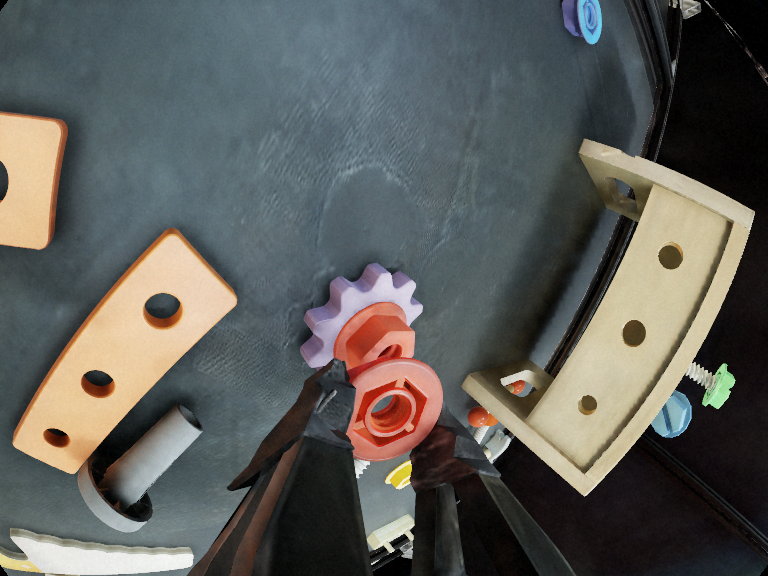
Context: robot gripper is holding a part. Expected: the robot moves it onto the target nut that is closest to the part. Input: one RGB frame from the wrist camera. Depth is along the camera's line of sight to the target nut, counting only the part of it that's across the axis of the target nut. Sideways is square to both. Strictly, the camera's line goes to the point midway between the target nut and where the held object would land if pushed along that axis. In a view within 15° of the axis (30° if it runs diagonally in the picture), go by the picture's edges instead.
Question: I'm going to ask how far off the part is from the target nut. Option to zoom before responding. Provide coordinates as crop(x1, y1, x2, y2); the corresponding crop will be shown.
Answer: crop(240, 280, 480, 520)
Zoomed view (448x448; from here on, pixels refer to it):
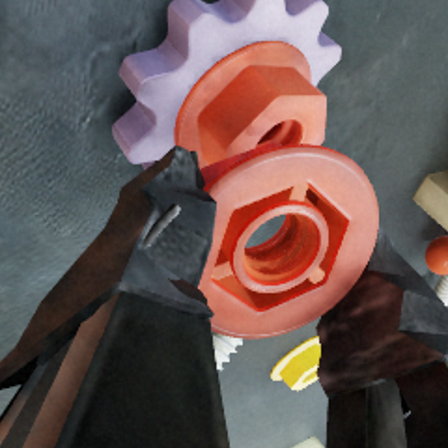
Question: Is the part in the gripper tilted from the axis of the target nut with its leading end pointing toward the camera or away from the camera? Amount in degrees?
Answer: Away, 23.9°
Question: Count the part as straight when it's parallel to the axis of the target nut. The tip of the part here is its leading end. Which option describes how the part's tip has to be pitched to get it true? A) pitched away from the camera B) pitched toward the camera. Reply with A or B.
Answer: B
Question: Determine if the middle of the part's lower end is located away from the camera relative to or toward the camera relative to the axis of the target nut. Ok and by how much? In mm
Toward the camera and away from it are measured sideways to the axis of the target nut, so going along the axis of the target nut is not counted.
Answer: Toward, 13.4 mm
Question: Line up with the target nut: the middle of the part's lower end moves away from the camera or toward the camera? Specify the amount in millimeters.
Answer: Away, 13.4 mm
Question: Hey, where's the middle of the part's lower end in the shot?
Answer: [252, 214]
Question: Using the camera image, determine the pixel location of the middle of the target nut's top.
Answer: [278, 145]
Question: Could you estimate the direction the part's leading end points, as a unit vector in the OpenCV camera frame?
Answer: [-0.40, -0.18, 0.90]
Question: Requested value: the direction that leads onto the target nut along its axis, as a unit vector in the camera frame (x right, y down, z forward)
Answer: [-0.57, -0.48, 0.66]
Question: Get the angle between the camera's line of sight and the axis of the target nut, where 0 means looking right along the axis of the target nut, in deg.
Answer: 57.4°
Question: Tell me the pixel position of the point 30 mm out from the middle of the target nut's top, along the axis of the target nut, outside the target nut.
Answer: [377, 246]
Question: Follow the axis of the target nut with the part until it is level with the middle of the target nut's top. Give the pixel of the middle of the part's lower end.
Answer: [205, 158]
